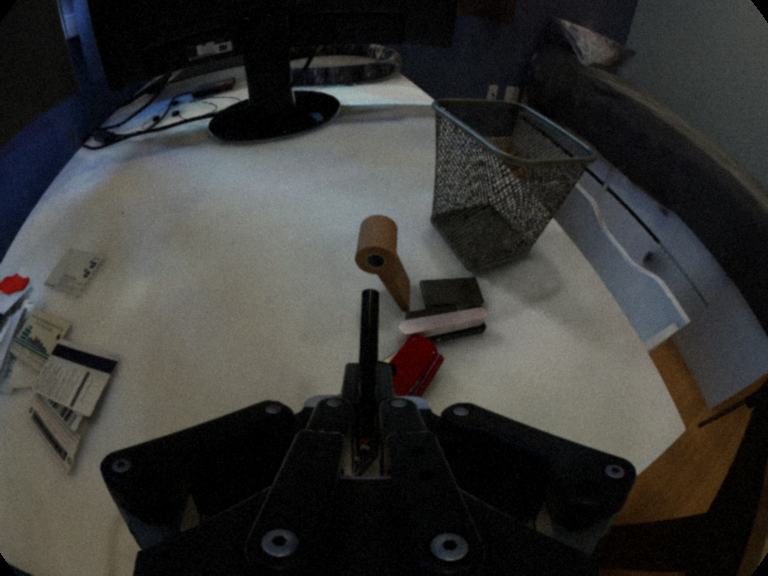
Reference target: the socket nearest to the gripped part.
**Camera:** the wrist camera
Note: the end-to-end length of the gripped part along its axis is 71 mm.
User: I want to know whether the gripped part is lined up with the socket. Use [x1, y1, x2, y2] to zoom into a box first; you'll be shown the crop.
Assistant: [300, 210, 450, 360]
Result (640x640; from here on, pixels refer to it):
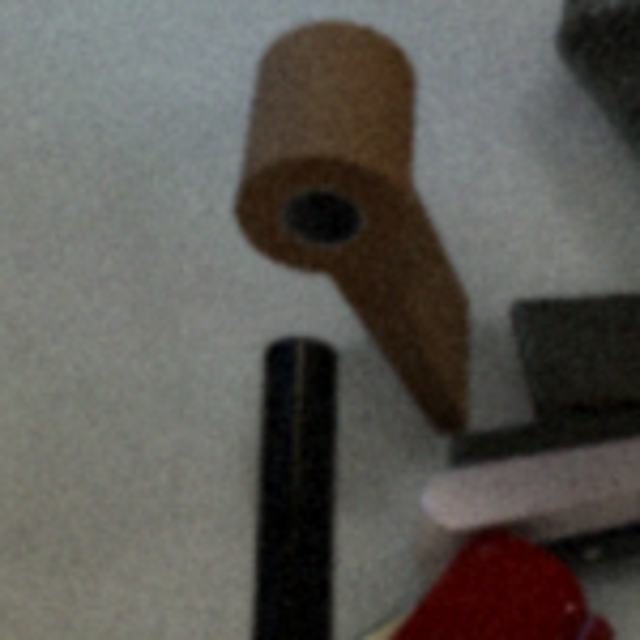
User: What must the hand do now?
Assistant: Tilt the gripped part's tail end 4° left and 11° towards the camera, pivoting on its leading end. Move the gripped part 1.0 mm right and 6.4 mm away from the camera. Then guide it straight in.
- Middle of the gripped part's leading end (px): [301, 351]
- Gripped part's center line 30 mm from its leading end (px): [293, 598]
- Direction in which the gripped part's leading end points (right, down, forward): [0.01, -0.90, 0.44]
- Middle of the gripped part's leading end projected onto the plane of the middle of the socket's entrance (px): [318, 184]
